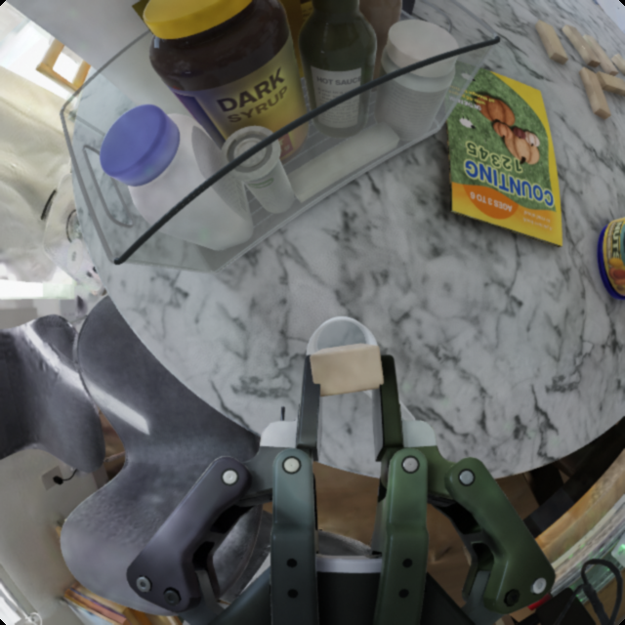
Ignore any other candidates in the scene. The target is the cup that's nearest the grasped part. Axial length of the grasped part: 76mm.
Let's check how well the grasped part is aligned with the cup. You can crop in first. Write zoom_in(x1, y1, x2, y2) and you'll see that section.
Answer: zoom_in(260, 270, 430, 440)
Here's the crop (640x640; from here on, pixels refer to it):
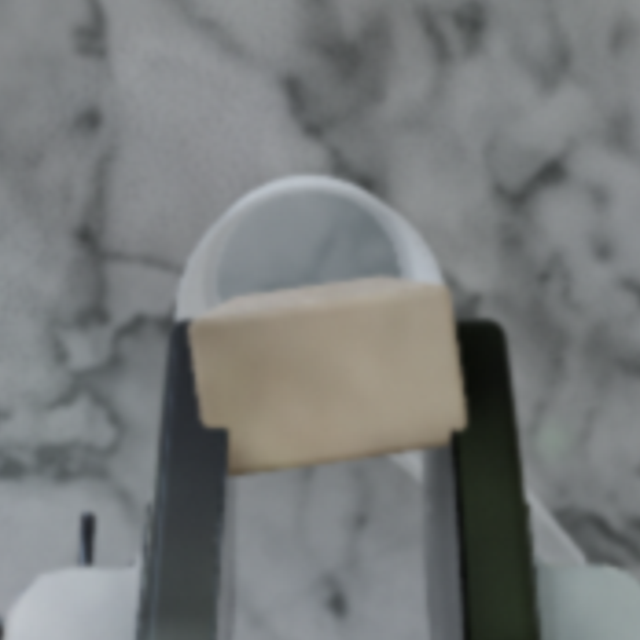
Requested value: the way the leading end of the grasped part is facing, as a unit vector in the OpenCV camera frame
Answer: [0.08, 0.09, 0.99]
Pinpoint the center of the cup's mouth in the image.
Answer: x=312, y=320
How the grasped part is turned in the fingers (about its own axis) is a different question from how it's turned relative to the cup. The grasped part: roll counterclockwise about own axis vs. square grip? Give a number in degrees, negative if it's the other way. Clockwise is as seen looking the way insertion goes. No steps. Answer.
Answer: 9
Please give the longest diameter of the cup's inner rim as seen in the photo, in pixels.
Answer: 259
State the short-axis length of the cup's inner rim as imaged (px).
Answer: 251
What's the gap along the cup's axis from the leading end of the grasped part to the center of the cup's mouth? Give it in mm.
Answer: Can't tell exactly from nearly end-on: roughly 0 to 17 mm. A look from the side would settle it.
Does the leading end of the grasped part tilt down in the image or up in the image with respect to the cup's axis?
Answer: Down
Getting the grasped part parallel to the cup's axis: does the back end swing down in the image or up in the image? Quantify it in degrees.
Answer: 8° down
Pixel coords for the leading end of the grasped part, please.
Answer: x=315, y=333
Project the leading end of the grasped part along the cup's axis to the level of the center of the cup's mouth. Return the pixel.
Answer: x=313, y=318
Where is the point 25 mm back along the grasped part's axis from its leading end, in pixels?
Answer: x=318, y=345
